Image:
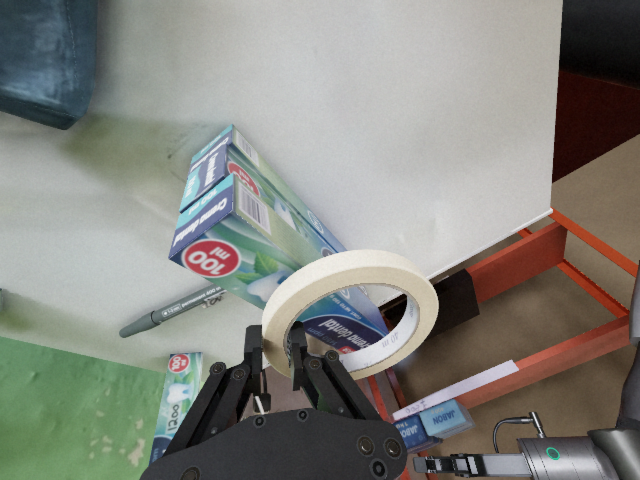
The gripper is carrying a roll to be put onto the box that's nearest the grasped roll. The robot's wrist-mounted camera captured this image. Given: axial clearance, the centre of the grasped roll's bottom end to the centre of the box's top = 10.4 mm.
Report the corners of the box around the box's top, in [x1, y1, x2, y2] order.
[165, 209, 392, 358]
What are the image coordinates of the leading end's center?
(347, 317)
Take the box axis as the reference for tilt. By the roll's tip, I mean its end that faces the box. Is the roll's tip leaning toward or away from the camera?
It's leaning away from the camera.
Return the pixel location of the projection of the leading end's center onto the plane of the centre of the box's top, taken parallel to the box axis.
(343, 303)
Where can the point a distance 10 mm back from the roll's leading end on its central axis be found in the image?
(352, 330)
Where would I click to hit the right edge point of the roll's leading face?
(427, 293)
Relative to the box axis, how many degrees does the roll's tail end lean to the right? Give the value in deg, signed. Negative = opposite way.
-1
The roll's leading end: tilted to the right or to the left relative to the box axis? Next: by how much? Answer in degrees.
Right, 1 degree
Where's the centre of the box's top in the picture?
(315, 312)
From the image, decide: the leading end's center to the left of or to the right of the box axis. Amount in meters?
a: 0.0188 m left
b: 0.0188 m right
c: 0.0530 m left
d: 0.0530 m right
b
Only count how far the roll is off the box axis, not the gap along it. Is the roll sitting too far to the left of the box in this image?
No
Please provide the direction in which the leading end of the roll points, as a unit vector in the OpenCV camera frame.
[-0.18, -0.55, 0.81]
